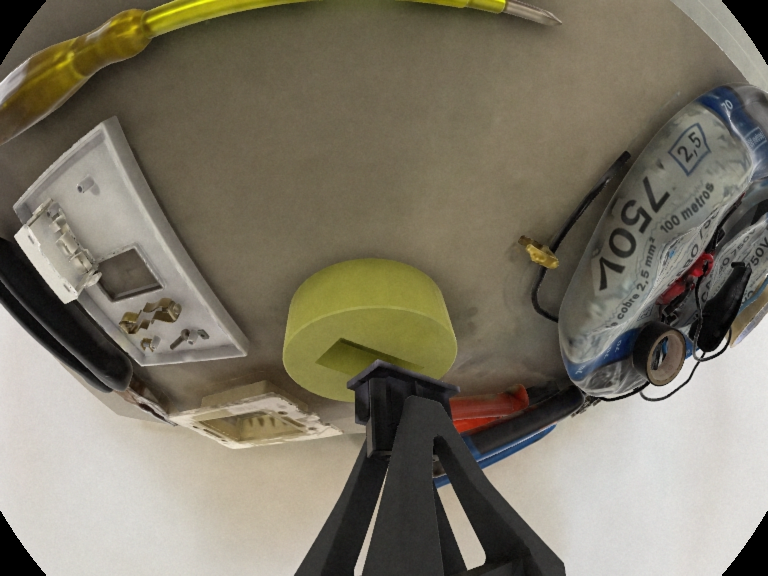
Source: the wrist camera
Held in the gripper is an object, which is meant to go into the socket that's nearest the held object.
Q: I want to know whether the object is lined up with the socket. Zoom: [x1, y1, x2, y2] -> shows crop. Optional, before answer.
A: [250, 210, 520, 480]
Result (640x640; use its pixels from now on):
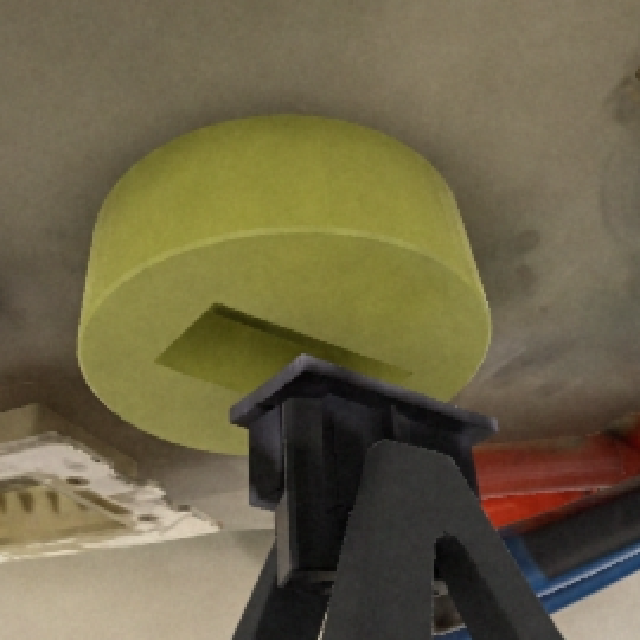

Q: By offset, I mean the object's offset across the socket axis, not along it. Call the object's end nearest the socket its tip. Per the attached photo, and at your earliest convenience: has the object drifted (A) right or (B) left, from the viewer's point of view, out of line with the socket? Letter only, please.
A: A

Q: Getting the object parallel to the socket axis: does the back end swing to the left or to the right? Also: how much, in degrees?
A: Right, 1 degree

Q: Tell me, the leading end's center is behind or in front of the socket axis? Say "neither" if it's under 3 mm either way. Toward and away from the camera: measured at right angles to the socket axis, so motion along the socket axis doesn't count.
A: In front

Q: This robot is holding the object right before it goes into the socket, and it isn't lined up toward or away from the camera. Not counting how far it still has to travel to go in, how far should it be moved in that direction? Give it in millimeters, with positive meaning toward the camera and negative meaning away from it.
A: -10.0 mm

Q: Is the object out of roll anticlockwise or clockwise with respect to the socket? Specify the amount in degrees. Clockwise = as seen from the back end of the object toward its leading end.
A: Clockwise, 1 degree
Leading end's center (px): (369, 416)
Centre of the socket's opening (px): (286, 370)
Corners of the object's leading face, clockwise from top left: (226, 409), (303, 350), (497, 418), (417, 463)
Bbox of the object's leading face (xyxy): [226, 350, 497, 463]
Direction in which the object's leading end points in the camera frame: [-0.08, -0.68, 0.72]
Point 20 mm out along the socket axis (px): (295, 472)
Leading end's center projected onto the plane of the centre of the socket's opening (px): (356, 331)
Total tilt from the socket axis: 1 degree
